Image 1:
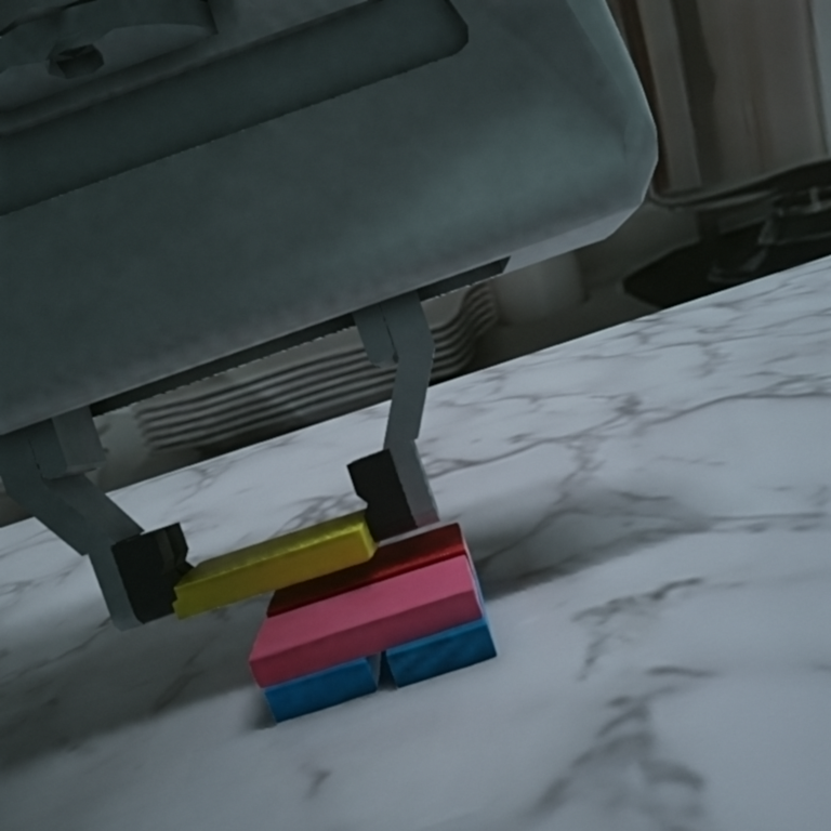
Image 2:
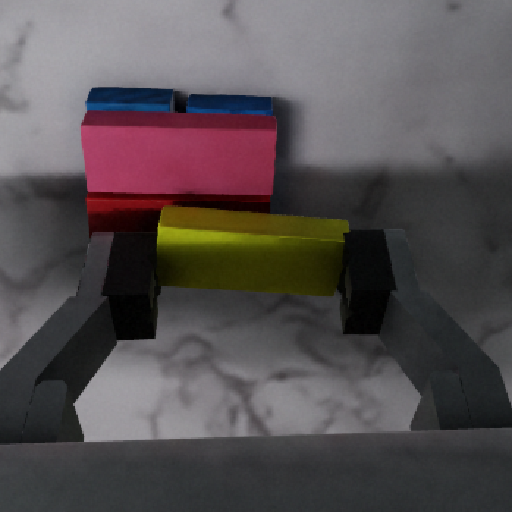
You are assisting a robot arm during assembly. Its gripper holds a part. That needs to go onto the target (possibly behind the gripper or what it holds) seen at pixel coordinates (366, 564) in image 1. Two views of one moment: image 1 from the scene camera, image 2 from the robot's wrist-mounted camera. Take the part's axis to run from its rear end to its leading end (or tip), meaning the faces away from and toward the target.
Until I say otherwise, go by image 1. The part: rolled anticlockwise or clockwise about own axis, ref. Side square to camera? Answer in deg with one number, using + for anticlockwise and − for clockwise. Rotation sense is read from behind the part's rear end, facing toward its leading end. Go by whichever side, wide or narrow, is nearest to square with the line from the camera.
-20
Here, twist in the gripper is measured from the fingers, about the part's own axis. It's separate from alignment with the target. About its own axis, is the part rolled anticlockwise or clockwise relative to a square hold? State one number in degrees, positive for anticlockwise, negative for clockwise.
-7
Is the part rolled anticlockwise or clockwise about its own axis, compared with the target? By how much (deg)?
6° clockwise
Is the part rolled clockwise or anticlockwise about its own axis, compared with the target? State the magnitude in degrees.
6° clockwise
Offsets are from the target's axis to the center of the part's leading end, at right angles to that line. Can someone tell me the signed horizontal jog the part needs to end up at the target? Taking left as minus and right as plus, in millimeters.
+17.0 mm
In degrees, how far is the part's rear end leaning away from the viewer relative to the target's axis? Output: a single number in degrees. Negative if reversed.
4
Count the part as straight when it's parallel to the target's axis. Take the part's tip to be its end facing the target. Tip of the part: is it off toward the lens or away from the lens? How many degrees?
Toward the lens, 4°
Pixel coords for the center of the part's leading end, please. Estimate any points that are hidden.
(285, 575)
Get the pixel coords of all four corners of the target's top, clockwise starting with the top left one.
(277, 579), (459, 520), (466, 547), (263, 613)
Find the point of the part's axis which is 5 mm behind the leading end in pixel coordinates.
(277, 554)
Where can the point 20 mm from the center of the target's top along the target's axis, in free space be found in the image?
(335, 478)
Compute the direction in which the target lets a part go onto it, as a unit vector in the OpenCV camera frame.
[0.31, 0.94, 0.16]
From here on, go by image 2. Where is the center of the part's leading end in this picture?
(251, 240)
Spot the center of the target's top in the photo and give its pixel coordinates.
(179, 231)
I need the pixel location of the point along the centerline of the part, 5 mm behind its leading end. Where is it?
(251, 257)
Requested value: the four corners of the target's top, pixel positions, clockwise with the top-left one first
(83, 198), (271, 201), (268, 262), (91, 260)
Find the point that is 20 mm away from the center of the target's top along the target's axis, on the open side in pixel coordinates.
(169, 300)
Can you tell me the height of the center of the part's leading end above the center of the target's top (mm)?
3.3
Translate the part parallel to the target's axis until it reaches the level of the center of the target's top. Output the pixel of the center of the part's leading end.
(251, 230)
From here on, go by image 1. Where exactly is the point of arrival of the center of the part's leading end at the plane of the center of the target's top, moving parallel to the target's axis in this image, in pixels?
(290, 589)
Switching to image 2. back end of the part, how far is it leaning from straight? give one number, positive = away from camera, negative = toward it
+4°
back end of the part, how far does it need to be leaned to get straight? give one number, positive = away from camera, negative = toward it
-4°
